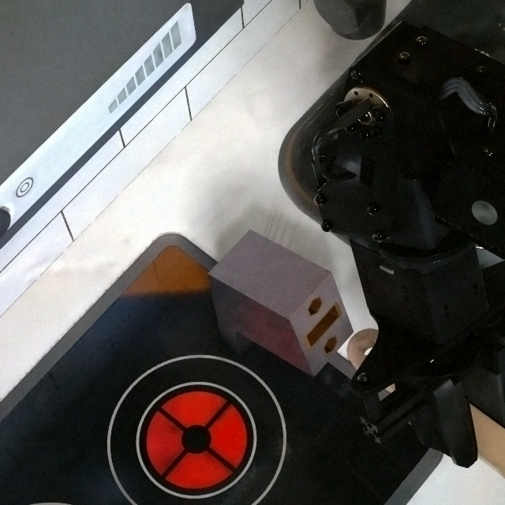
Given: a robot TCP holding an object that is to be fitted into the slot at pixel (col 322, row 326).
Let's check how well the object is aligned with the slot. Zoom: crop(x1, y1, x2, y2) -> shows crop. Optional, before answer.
crop(290, 270, 390, 370)
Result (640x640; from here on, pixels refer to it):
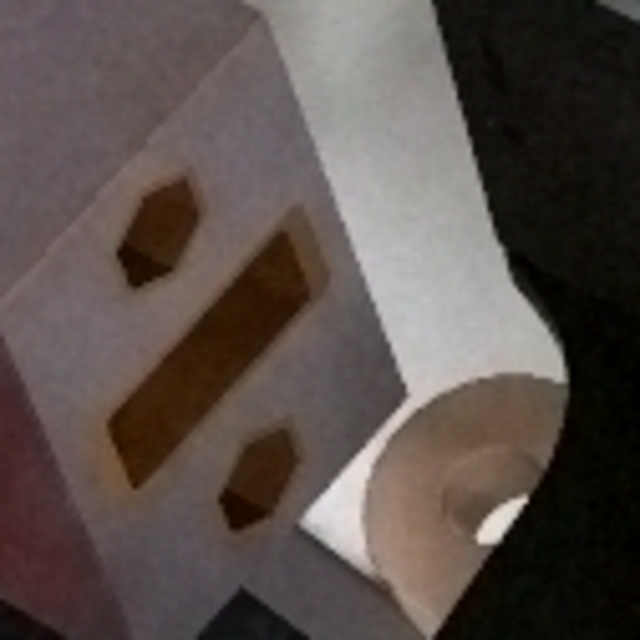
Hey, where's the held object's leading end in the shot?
(415, 448)
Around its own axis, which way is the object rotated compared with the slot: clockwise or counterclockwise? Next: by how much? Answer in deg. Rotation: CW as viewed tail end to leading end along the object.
8.3° counterclockwise
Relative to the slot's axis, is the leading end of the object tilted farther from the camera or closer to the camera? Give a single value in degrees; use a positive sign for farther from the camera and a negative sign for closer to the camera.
2.2
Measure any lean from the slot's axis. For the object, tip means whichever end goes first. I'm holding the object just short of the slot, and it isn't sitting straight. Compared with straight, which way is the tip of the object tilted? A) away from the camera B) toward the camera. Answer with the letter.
A
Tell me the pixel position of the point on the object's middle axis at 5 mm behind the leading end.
(463, 484)
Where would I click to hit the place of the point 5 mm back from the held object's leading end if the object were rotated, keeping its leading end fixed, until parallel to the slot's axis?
(469, 478)
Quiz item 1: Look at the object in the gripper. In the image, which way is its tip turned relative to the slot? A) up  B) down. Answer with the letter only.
A
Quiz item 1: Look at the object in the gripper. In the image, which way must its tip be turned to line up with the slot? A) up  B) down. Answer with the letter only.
B
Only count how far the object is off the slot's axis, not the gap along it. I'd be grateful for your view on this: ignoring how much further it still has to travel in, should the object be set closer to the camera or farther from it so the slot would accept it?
closer
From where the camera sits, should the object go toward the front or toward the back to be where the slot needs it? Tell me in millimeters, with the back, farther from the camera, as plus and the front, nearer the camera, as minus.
-7.4 mm
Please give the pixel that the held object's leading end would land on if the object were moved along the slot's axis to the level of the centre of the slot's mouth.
(267, 366)
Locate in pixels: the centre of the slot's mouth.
(209, 359)
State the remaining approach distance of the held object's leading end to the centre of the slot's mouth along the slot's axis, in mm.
14.1 mm
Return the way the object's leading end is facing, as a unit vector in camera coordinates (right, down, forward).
[-0.63, -0.47, 0.62]
